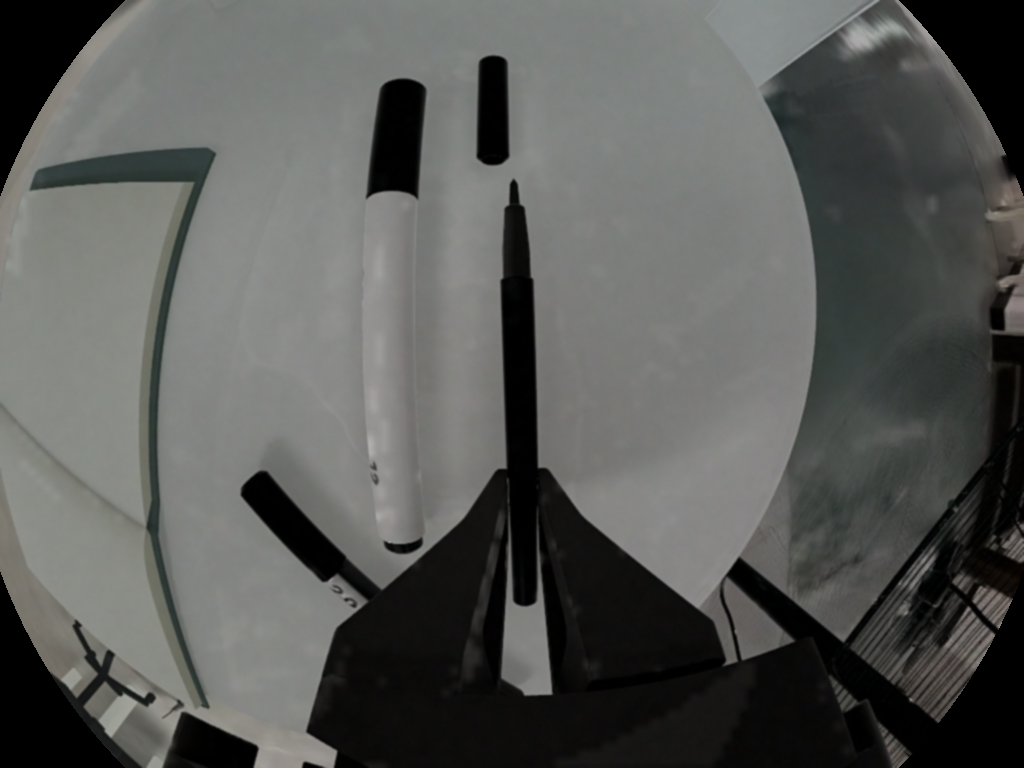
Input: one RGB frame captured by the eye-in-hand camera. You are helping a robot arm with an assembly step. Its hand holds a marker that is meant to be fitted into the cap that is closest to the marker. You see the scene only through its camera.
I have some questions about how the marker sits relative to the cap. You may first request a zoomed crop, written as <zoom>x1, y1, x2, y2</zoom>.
<zoom>410, 130, 590, 310</zoom>
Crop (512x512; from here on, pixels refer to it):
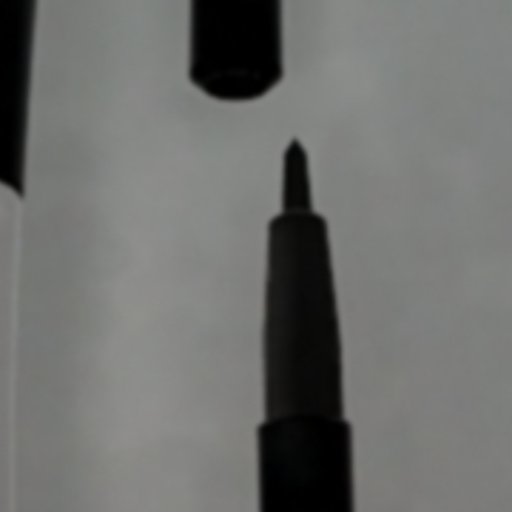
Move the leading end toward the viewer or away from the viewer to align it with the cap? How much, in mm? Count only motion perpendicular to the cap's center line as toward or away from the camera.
0.9 mm away
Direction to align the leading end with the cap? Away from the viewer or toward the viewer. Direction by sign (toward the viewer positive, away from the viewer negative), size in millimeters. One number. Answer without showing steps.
-0.9
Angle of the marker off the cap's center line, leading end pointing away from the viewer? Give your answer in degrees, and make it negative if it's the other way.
-1
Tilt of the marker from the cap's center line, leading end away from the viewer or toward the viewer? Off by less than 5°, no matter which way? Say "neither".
neither
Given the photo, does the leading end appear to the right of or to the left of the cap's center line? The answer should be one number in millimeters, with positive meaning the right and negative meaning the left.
6.2
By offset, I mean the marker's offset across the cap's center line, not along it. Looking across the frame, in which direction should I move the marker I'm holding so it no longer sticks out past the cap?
To the left.
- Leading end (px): x=294, y=137
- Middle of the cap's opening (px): x=235, y=86
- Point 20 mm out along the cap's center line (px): x=236, y=253
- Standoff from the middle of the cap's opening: 6.9 mm
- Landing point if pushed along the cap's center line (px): x=293, y=82
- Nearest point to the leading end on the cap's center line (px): x=236, y=141
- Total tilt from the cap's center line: 1°
